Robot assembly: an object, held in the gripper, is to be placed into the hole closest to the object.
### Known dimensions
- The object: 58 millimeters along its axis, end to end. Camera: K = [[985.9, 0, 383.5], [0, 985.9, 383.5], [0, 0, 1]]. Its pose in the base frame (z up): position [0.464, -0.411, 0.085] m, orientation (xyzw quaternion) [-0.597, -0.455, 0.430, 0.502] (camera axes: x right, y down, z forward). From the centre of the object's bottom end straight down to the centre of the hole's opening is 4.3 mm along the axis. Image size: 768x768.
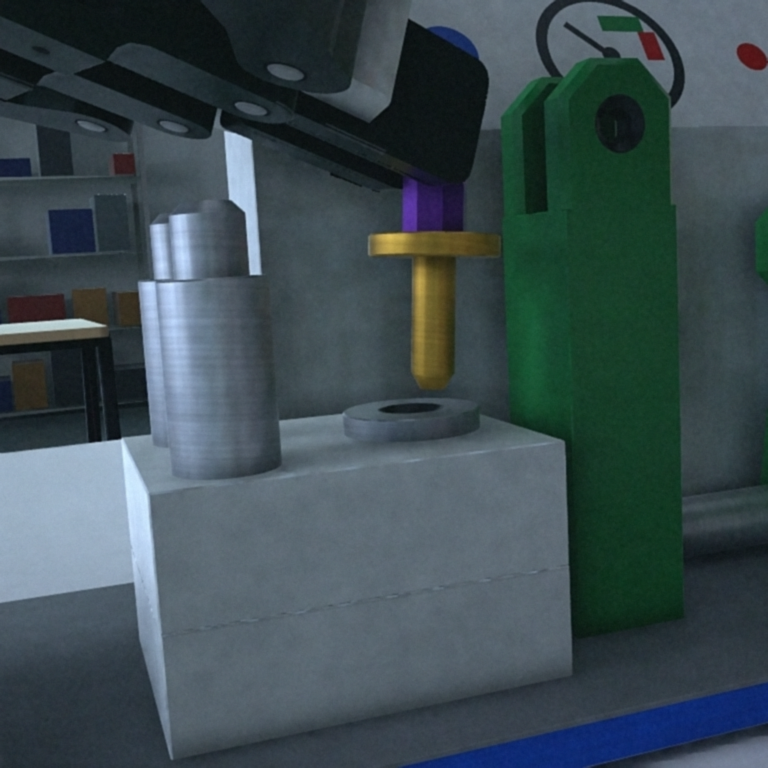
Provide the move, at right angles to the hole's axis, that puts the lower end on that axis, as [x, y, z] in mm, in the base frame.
[-5.9, -2.9, 0.0]
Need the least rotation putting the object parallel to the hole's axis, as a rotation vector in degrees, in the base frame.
[4, 1, 0]
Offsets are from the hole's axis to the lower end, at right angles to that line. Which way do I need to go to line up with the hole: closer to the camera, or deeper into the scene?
Deeper into the scene.
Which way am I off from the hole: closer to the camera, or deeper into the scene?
Closer to the camera.
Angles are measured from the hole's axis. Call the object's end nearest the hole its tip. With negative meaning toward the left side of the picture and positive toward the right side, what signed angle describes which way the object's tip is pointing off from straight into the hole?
-4°
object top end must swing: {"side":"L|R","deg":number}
{"side":"L","deg":4}
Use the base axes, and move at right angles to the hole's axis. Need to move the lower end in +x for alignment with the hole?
no
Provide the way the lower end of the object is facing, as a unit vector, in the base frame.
[0.01, -0.07, -1.00]
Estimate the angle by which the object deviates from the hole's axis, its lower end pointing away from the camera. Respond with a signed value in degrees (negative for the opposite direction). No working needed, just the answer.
-2
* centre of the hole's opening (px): [410, 408]
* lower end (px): [432, 388]
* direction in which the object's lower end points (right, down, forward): [-0.01, 1.00, 0.10]
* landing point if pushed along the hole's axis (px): [433, 411]
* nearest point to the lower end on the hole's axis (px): [409, 386]
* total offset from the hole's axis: 7 mm
